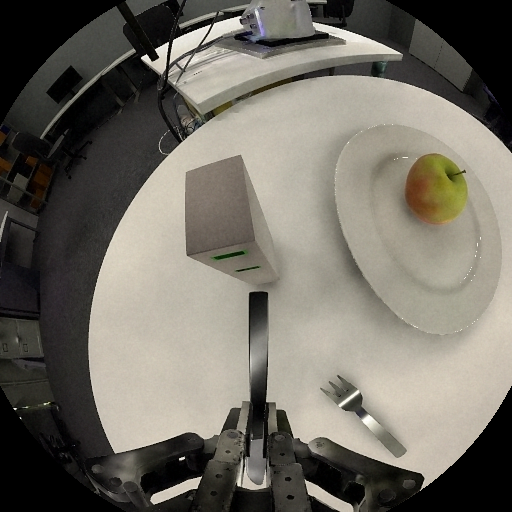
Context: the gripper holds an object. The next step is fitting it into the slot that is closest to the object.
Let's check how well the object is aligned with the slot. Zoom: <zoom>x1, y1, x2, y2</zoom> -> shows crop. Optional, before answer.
<zoom>180, 230, 330, 380</zoom>
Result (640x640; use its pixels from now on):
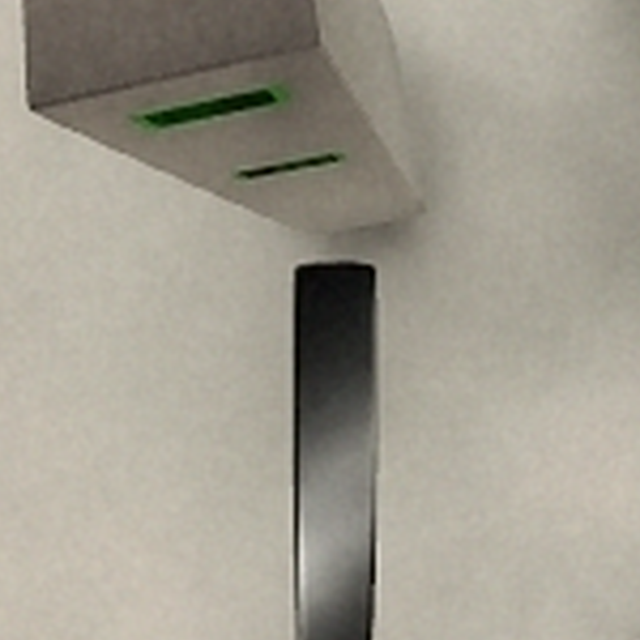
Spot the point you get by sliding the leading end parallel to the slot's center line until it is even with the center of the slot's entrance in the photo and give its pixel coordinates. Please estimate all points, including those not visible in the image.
[319, 165]
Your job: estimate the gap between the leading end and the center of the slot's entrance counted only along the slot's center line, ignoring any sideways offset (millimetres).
14 mm
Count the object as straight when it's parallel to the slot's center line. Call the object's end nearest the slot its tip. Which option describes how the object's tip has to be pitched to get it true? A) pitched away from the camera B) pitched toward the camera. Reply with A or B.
A
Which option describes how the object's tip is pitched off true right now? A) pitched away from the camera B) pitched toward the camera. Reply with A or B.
B
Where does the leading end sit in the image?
[334, 263]
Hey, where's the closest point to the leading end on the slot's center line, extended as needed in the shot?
[304, 266]
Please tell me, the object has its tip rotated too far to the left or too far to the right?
Too far to the right.
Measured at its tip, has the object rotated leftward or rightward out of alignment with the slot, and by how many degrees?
Rightward, 9°
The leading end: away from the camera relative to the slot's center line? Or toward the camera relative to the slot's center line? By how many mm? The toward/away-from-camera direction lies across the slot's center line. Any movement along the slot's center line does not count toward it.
Can't tell exactly from this view: probably between 1 mm toward and 12 mm away. A closer look or another angle would help.
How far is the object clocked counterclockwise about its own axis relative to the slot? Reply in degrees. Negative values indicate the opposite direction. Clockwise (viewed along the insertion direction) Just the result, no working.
-21
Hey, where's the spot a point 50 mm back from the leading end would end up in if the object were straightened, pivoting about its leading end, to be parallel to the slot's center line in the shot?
[392, 618]
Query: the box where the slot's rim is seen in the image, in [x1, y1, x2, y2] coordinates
[239, 154, 338, 178]
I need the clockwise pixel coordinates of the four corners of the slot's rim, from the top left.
[239, 172], [331, 154], [338, 161], [249, 178]
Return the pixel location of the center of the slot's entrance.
[289, 166]
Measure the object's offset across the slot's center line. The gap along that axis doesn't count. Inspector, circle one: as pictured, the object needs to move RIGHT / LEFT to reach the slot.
Left
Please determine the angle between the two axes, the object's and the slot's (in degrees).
15°
